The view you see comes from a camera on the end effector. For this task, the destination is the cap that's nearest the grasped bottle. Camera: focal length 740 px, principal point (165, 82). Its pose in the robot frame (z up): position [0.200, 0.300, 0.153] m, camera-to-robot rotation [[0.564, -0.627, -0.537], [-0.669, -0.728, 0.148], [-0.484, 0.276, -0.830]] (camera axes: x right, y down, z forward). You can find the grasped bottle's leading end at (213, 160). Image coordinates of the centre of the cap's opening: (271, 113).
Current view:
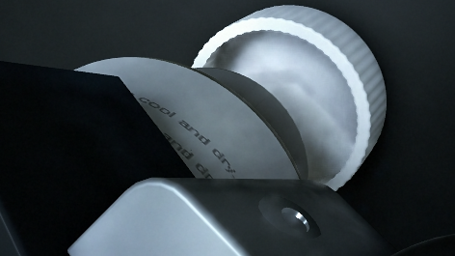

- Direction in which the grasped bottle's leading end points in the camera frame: [0.42, -0.24, 0.87]
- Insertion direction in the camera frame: [0.48, -0.28, 0.83]
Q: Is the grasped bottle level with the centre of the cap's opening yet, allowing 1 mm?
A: No
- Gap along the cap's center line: 21 mm
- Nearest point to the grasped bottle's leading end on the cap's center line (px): (228, 150)
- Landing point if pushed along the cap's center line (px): (257, 123)
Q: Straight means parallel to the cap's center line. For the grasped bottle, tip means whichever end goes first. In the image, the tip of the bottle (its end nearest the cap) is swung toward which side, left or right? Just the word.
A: left
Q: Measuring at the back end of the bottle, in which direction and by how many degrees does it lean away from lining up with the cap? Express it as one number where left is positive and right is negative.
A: -4°
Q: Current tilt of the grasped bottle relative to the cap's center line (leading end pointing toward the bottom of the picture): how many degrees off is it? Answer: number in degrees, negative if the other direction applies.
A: 3
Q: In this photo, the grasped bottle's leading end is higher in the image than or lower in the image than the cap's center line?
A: Lower
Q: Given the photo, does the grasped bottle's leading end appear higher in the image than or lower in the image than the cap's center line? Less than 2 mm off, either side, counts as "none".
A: Lower
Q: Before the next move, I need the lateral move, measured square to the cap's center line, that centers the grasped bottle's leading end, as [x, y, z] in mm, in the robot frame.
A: [3.9, -0.6, 0.0]
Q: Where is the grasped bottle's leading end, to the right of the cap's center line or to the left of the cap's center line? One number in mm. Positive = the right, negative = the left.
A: -3
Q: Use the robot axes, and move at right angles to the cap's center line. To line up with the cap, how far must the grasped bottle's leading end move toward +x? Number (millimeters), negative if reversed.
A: 4
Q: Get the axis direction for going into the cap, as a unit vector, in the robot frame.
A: [0.00, 0.00, -1.00]
